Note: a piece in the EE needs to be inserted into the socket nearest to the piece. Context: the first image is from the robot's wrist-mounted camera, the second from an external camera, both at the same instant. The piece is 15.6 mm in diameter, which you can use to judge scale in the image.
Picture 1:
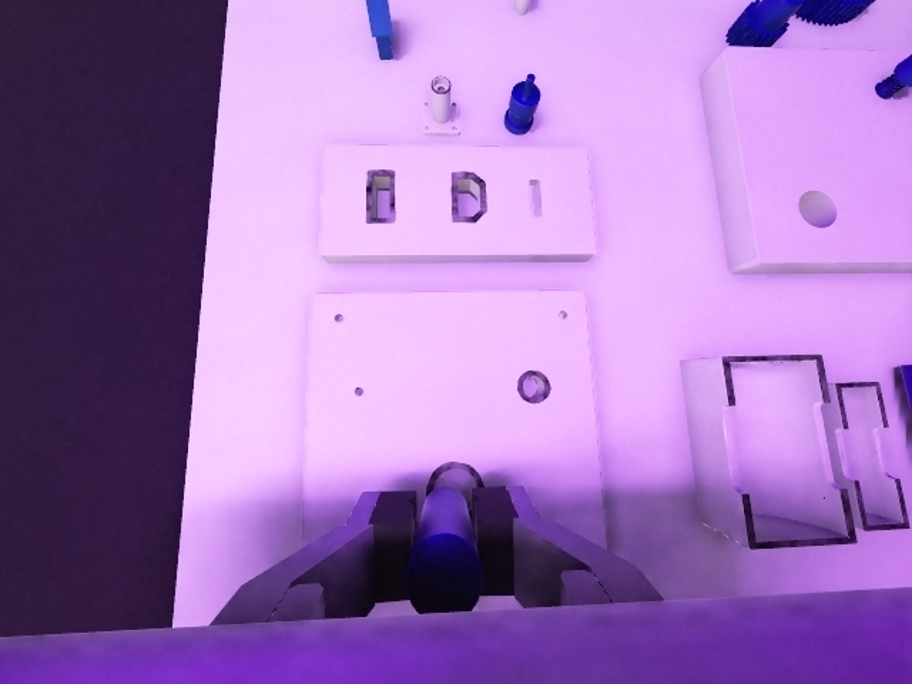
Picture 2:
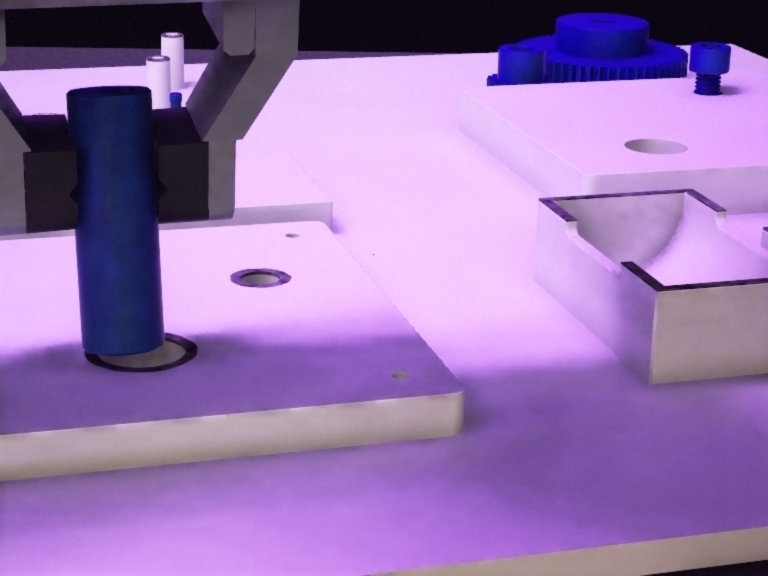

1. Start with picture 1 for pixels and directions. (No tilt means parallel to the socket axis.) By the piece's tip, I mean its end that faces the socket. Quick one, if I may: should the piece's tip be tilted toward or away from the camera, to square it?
Toward
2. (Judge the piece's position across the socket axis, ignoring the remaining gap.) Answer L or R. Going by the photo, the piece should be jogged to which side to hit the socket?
R
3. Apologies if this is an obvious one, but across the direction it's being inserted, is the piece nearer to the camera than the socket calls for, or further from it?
further
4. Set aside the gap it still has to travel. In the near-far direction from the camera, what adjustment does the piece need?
Move it nearer the camera.
